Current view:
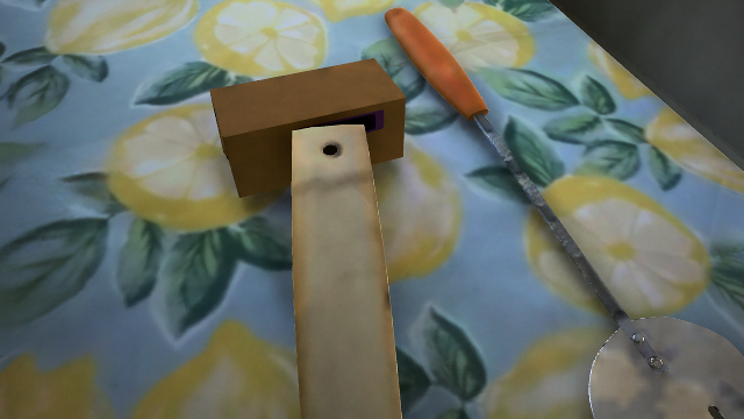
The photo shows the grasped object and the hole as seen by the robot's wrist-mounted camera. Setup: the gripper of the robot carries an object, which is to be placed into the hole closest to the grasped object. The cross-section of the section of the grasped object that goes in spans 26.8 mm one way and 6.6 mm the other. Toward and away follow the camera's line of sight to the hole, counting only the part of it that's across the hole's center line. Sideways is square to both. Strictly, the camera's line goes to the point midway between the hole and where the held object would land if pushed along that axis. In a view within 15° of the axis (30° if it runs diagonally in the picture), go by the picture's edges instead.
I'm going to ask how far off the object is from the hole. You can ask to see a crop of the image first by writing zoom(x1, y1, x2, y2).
zoom(190, 70, 520, 400)
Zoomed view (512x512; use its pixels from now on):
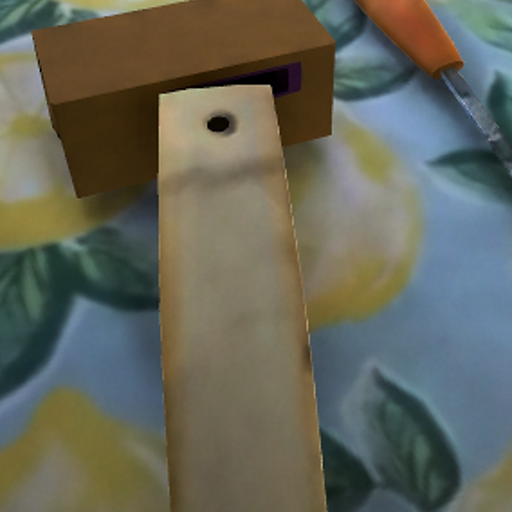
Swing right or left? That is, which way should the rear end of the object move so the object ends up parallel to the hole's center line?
Right
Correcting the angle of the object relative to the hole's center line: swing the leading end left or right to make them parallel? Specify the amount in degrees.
Left, 16 degrees
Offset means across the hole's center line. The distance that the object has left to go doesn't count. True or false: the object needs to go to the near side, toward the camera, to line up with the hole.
False
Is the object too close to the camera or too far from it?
Too close
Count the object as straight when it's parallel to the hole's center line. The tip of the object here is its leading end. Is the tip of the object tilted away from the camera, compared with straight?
No
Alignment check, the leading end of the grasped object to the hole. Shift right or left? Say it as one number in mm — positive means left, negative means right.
-5.0
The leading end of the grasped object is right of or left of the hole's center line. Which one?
Left
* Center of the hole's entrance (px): (236, 92)
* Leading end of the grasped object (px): (213, 94)
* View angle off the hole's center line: 38 degrees
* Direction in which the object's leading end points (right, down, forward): [-0.12, -0.78, 0.62]
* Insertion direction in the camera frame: [-0.36, -0.65, 0.67]
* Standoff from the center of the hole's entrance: 4.2 mm
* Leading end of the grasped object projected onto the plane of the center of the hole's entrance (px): (208, 85)
